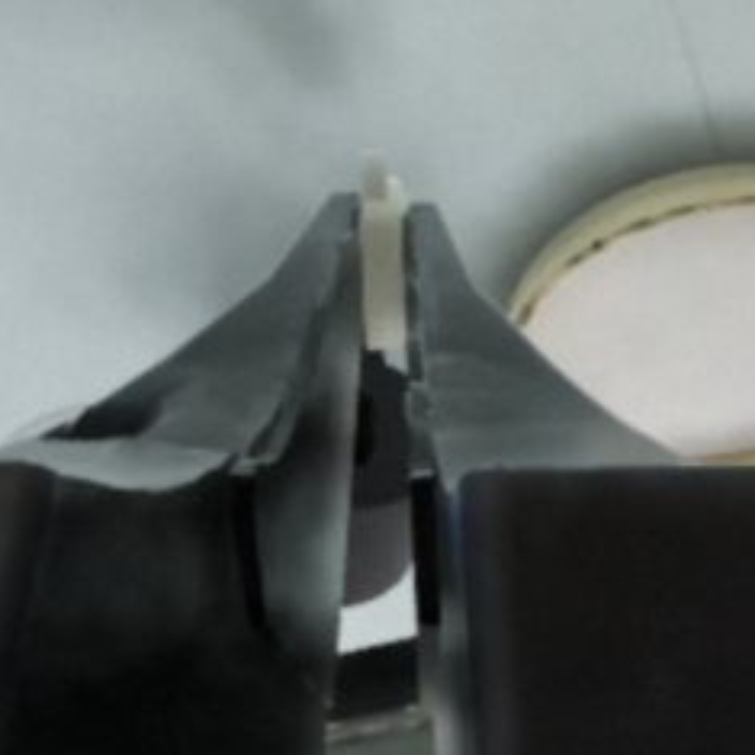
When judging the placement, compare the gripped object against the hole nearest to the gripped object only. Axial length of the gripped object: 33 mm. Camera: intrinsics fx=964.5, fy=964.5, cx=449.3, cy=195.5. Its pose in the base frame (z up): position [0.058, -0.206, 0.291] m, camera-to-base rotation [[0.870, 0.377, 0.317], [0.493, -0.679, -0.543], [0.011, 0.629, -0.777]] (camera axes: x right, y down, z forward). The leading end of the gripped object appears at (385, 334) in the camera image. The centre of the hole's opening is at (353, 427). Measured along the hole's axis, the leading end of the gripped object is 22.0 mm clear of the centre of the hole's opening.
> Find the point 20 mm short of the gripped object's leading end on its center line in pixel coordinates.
(382, 229)
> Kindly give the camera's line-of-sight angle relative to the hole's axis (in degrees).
37.5
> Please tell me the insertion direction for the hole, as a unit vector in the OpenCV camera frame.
[-0.16, 0.77, 0.62]
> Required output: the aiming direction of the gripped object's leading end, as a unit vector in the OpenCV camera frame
[-0.01, 0.86, 0.51]
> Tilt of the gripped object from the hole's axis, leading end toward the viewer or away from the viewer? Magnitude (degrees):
8.0° toward
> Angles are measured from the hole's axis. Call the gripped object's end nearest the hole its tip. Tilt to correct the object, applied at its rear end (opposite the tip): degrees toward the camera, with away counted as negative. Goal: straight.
8.0°
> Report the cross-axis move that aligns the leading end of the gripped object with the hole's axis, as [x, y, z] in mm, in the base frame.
[-2.6, -1.0, 2.0]
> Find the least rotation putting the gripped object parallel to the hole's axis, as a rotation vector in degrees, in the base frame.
[8, 3, -9]
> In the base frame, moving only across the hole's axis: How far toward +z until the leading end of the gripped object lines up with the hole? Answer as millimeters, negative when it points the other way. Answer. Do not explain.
+2.0
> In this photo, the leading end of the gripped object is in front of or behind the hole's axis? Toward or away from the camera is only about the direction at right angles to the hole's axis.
Behind
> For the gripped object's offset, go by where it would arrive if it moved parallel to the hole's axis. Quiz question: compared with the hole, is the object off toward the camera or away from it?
Away from it
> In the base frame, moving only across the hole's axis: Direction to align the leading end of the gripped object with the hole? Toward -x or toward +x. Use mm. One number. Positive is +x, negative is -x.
-2.6
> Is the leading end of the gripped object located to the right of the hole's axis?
Yes
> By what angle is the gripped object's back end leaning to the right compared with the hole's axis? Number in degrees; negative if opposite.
-9.3
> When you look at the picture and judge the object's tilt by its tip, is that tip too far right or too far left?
The tip is too far right.
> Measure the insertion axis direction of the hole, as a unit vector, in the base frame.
[0.34, -0.94, 0.00]
